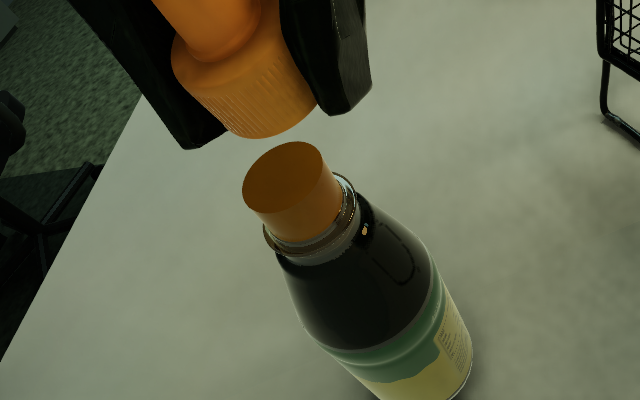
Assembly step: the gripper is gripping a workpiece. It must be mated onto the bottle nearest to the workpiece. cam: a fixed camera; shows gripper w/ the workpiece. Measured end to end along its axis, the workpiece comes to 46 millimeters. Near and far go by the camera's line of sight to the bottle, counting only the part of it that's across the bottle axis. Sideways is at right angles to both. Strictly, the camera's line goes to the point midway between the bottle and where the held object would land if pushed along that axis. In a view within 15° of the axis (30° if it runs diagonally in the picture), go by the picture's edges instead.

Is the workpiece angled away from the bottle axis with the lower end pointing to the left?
No
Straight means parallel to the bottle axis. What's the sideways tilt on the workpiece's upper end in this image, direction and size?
Left, 8°
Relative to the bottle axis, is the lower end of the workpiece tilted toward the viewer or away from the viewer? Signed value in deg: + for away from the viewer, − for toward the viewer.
10
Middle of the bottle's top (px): (281, 175)
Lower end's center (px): (273, 81)
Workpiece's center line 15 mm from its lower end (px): (238, 41)
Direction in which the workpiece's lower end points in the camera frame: [0.43, 0.37, 0.82]
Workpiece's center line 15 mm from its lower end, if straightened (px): (241, 29)
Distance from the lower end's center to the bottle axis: 12.5 mm
